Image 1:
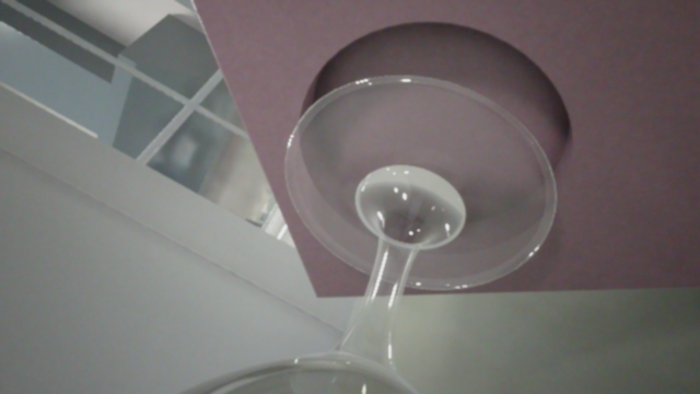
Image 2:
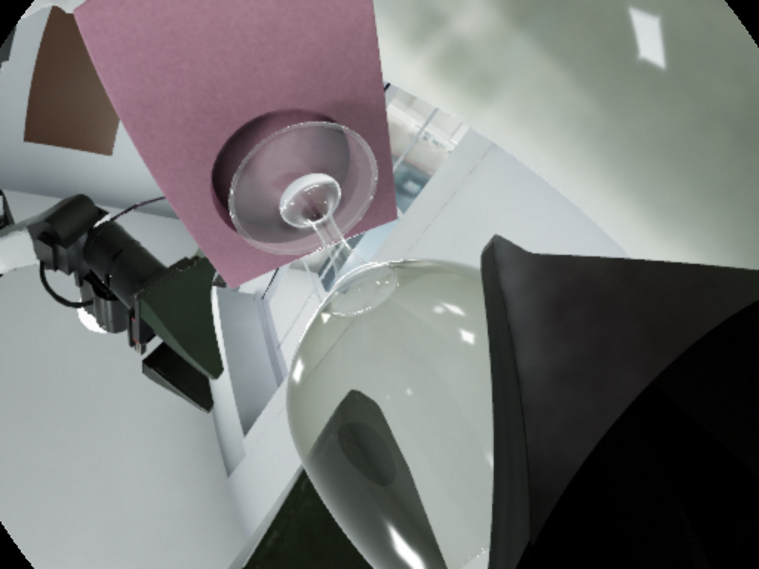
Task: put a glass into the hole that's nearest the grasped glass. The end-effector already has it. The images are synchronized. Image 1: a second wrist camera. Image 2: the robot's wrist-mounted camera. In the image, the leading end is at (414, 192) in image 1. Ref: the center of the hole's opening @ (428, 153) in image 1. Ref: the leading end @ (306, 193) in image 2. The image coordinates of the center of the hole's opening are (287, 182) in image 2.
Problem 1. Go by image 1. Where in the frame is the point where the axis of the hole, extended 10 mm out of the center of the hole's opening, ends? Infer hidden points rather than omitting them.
(422, 180)
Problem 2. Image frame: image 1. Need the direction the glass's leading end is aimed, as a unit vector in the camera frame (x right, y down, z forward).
[0.27, -0.64, 0.72]
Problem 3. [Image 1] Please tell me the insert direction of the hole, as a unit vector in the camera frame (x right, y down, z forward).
[0.23, -0.60, 0.77]
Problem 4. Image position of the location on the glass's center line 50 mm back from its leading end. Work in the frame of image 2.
(367, 297)
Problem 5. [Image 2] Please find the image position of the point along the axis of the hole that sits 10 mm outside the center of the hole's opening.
(292, 196)
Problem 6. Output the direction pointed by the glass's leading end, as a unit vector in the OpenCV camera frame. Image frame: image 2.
[-0.46, -0.72, 0.52]
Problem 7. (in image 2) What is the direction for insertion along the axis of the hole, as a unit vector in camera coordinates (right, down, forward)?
[-0.41, -0.71, 0.58]
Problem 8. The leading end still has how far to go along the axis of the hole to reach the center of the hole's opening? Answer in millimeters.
7.0 mm
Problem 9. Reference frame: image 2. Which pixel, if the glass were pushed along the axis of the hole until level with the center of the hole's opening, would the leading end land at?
(302, 184)
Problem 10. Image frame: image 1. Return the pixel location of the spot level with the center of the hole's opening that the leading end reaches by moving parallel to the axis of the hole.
(418, 173)
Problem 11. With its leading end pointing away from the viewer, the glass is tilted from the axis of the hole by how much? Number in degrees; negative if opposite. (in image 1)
-4
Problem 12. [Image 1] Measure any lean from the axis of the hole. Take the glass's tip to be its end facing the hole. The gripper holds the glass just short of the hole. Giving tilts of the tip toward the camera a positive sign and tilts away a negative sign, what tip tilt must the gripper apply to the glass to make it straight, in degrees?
-4°
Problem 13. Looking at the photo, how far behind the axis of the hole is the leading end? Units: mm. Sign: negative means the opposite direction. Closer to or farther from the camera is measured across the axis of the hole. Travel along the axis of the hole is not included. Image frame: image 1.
5.7
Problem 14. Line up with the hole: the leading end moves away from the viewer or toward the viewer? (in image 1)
Toward
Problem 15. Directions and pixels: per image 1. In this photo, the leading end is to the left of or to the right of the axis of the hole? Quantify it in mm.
Left, 1.0 mm
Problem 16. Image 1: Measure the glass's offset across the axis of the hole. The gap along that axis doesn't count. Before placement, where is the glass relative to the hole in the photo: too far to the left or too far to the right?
It's too far to the left.
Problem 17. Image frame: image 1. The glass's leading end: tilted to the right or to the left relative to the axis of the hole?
Right
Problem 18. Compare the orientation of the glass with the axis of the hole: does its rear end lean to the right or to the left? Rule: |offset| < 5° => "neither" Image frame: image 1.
neither
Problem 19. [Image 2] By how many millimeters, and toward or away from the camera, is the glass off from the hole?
3.4 mm away from the camera.
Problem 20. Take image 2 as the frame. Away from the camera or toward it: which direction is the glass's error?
Away from the camera.
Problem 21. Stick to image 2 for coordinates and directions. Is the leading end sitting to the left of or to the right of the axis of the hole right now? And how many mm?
Right, 4.6 mm
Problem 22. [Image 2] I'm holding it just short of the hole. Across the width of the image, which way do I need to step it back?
To the left.
